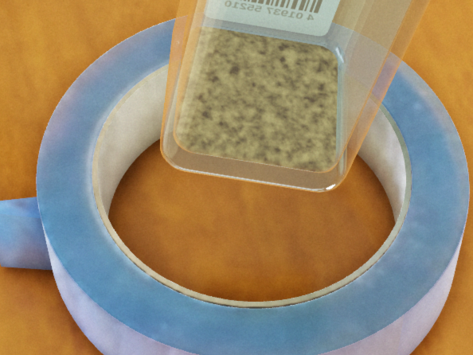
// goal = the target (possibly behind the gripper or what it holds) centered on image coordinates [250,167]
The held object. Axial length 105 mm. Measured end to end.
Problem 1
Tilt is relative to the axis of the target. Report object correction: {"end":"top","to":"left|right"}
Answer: {"end":"top","to":"left"}
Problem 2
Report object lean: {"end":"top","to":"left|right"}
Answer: {"end":"top","to":"right"}
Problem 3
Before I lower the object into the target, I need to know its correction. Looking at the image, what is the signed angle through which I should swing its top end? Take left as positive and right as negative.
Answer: 11°
